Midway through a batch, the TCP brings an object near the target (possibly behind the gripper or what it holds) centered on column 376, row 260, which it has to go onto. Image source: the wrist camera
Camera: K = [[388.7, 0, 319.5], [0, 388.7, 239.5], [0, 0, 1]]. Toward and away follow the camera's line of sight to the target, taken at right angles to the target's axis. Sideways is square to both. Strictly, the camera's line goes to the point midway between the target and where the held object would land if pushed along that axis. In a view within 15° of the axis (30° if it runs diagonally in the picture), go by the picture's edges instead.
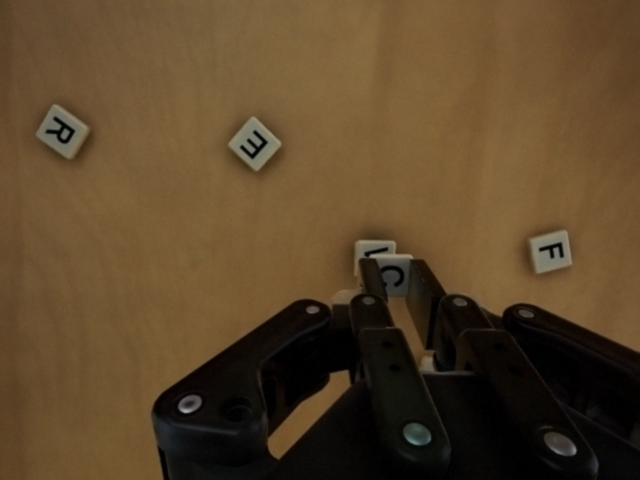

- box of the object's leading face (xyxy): [366, 253, 412, 293]
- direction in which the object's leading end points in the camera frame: [0.00, -0.27, 0.96]
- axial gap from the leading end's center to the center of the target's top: 20.6 mm
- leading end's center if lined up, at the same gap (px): [382, 273]
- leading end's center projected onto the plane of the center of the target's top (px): [382, 261]
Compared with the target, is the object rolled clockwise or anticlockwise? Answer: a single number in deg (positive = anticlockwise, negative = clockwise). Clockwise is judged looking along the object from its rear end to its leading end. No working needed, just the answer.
0
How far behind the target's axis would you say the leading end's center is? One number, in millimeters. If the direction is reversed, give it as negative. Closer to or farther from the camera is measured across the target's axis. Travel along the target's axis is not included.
+1.8
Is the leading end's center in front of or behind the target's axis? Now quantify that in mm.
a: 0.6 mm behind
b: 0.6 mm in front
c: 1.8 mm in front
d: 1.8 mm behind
d
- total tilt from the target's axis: 3°
